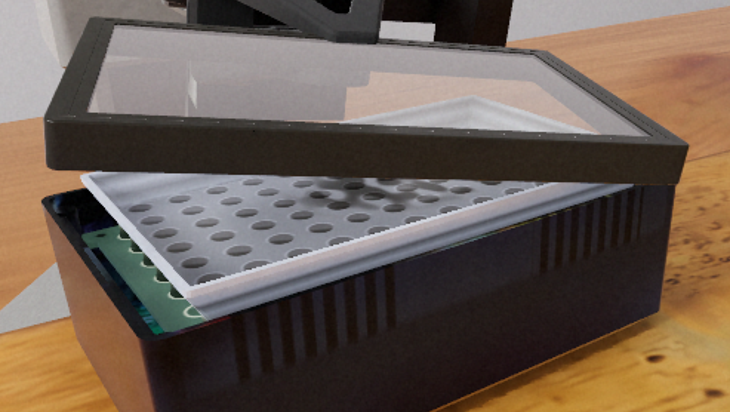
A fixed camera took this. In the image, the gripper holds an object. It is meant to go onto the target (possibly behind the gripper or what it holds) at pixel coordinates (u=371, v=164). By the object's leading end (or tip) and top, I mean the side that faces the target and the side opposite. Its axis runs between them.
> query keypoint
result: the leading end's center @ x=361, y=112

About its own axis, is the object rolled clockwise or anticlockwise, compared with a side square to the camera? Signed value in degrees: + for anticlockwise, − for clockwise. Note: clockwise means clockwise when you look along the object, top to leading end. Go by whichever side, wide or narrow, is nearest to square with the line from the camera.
+12
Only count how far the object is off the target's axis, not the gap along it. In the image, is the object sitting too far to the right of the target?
No
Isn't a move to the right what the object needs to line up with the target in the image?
Yes
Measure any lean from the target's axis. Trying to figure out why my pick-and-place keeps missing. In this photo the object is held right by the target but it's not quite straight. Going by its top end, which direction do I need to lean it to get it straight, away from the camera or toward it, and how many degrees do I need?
Away from the camera, 2°
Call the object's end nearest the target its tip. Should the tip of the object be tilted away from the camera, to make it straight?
No
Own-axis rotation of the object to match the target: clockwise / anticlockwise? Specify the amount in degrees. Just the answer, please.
Anticlockwise, 19°
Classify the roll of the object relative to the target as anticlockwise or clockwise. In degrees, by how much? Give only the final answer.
Clockwise, 19°
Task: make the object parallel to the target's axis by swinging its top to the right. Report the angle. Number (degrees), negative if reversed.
-9
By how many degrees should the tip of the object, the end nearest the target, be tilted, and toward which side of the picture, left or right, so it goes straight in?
9° to the right
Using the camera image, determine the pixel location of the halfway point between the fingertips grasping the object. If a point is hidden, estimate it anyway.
x=349, y=60
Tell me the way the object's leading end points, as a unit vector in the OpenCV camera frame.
[-0.13, 0.90, 0.40]
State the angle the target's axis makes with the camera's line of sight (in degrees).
71°
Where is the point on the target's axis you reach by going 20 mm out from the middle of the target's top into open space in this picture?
x=367, y=89
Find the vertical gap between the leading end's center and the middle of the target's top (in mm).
13.1 mm
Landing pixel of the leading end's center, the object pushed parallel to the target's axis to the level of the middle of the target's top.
x=364, y=161
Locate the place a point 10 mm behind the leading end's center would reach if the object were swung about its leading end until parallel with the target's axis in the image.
x=358, y=74
